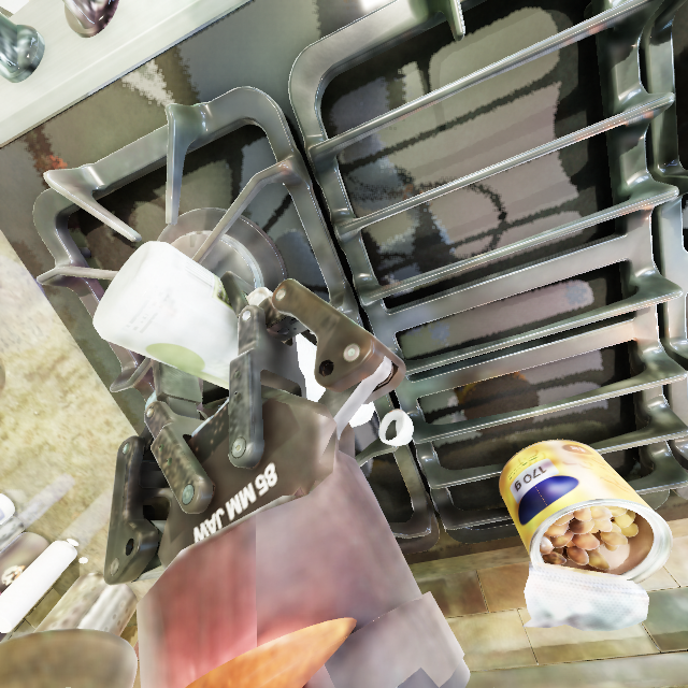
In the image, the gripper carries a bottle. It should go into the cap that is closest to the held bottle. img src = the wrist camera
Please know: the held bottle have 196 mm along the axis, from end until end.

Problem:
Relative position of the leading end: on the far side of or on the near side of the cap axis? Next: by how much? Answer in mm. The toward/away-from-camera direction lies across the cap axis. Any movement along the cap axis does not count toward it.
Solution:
11.7 mm to the far side

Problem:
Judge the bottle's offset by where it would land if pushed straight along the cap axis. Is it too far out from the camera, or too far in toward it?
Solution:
Too far out from the camera, 11.7 mm.

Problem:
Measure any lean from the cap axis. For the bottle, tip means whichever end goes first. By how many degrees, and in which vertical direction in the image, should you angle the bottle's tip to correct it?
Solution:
3° down

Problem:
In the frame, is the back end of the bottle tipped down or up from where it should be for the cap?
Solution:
down

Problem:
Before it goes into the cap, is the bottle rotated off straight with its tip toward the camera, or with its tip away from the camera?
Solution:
It's rotated with its tip away from the camera.

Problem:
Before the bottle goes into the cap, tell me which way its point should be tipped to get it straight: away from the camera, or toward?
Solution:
Toward

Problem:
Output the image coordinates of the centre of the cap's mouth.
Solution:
x=391, y=425

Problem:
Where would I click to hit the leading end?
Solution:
x=362, y=410

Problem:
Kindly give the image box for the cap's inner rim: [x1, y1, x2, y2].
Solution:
[380, 410, 403, 440]

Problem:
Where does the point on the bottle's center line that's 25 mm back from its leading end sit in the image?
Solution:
x=344, y=400

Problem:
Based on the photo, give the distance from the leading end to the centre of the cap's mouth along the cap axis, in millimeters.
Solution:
26.2

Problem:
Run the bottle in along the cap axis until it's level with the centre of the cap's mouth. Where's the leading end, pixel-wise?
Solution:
x=383, y=423

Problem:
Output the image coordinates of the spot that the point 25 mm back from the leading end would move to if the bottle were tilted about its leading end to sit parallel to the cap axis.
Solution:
x=340, y=396
